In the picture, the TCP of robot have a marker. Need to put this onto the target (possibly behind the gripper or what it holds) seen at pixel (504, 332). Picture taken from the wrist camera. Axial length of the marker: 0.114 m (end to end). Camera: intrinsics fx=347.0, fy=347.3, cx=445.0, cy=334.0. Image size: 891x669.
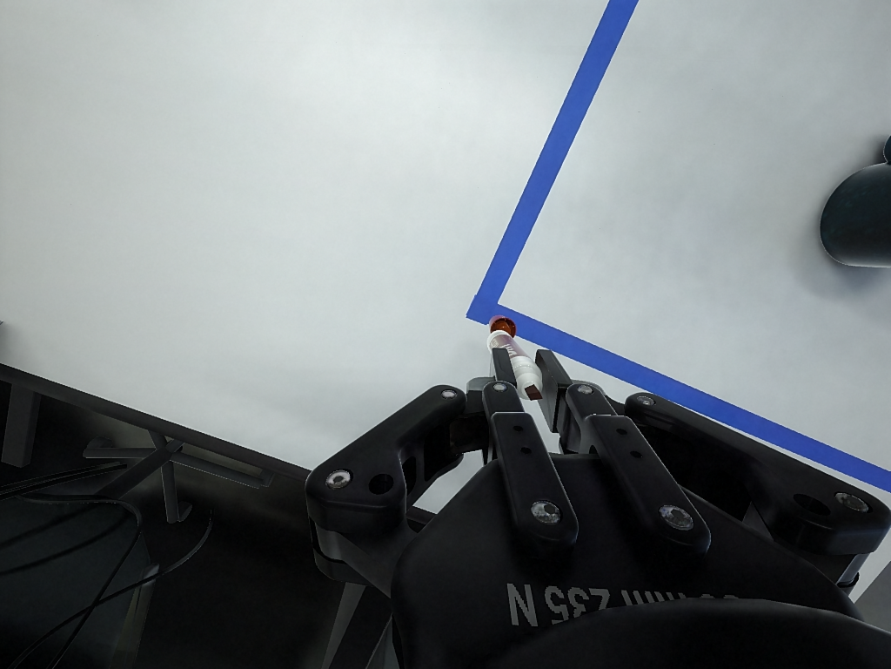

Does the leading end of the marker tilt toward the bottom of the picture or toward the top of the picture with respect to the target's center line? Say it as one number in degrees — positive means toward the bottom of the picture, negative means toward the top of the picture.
+4

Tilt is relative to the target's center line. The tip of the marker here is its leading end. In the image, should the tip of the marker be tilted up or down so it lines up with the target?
up

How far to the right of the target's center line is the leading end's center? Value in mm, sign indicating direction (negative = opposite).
-4.0

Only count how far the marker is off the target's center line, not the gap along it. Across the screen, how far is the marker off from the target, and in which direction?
4.0 mm to the left

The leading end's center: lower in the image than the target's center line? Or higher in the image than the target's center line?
Lower

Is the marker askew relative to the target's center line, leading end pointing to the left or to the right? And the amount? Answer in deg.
Right, 3°

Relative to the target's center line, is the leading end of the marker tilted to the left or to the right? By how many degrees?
Right, 3°
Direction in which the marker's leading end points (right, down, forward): [0.03, -0.16, 0.99]
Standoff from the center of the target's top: 3.0 mm
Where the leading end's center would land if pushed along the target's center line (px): (498, 341)
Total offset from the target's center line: 8.0 mm
